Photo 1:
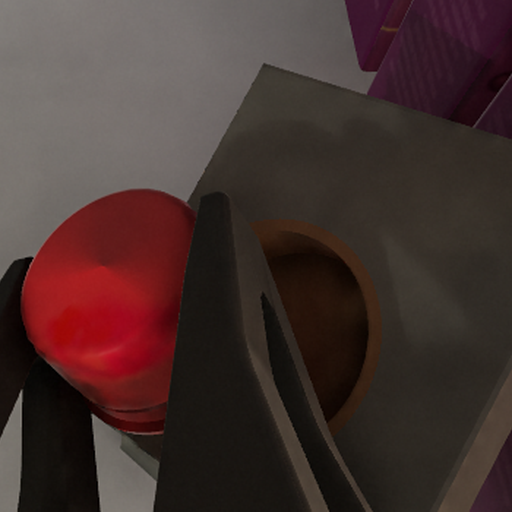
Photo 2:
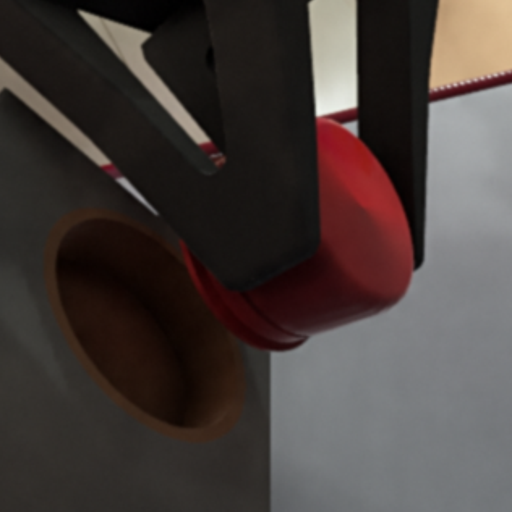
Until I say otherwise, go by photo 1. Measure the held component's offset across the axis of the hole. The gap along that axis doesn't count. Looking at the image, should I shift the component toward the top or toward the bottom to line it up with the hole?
Shift it toward the top of the image.
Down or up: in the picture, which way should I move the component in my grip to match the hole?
up
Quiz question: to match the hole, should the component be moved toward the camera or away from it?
Toward it
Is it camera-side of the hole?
No.
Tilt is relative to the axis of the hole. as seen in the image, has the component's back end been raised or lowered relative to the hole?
it's been raised.
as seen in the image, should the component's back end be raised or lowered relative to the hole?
it should be lowered.
